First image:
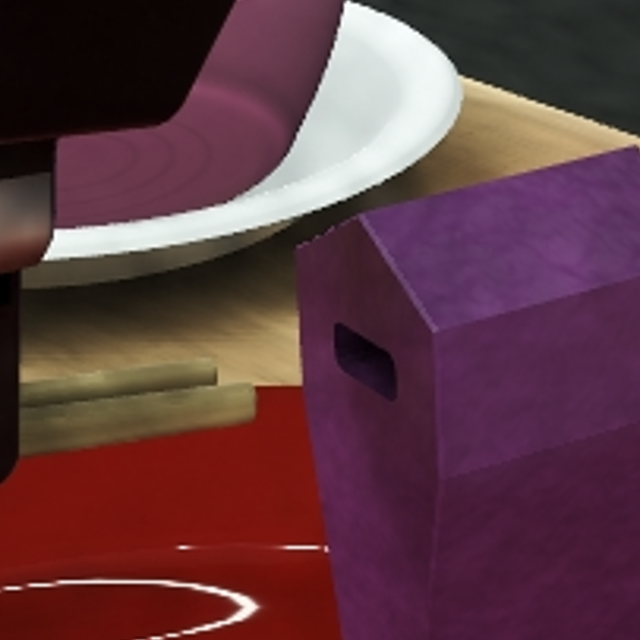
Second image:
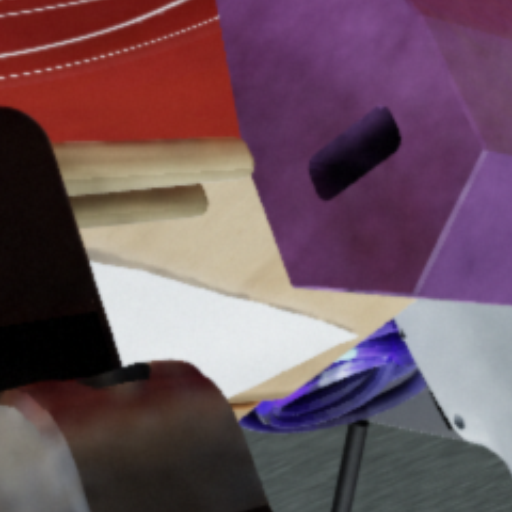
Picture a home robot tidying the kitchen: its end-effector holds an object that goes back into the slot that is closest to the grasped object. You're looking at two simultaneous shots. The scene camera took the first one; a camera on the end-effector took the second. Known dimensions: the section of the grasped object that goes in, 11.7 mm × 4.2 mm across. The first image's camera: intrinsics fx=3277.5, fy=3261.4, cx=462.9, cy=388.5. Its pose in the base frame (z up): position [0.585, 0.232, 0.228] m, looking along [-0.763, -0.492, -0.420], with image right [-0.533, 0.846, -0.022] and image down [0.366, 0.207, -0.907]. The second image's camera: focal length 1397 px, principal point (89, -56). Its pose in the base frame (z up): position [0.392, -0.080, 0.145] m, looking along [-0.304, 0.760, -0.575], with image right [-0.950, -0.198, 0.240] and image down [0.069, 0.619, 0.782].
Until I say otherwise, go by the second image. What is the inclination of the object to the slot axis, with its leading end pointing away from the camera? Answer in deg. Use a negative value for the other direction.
3
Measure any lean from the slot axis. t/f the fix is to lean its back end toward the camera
false
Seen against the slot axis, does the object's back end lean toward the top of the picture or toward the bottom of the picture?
down
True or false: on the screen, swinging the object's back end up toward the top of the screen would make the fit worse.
False
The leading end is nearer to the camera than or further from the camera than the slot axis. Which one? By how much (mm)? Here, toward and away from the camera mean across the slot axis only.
further, 1.4 mm
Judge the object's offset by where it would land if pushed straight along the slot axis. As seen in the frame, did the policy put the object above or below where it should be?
Below
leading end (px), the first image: (229, 390)
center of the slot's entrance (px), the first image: (364, 361)
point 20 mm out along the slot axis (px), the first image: (202, 405)
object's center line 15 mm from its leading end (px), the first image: (104, 407)
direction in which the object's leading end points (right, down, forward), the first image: [0.81, -0.12, 0.57]
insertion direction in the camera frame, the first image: [0.85, -0.24, 0.47]
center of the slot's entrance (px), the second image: (353, 153)
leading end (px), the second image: (218, 177)
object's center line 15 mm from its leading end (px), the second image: (110, 184)
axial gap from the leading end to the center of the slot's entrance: 18.7 mm
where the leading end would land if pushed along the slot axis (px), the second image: (338, 195)
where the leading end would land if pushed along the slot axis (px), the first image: (382, 348)
